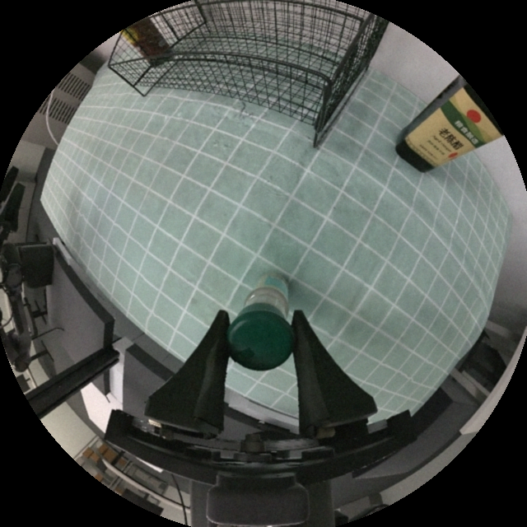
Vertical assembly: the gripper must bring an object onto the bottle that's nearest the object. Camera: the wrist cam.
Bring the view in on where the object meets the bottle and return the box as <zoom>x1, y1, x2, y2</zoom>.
<zoom>200, 280, 300, 380</zoom>
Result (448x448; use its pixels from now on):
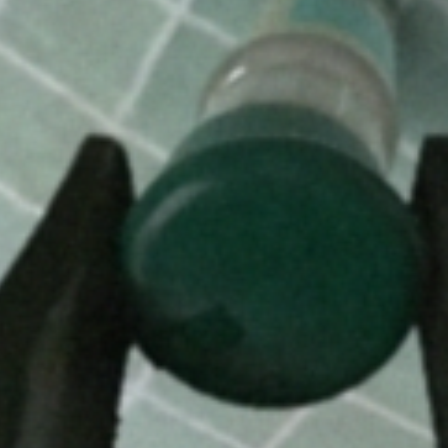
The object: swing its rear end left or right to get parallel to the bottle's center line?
Left
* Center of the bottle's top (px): (280, 188)
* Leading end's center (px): (272, 213)
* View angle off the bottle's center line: 24.5°
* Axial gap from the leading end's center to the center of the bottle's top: 8.9 mm
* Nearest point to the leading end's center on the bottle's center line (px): (272, 213)
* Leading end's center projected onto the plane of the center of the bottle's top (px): (280, 188)
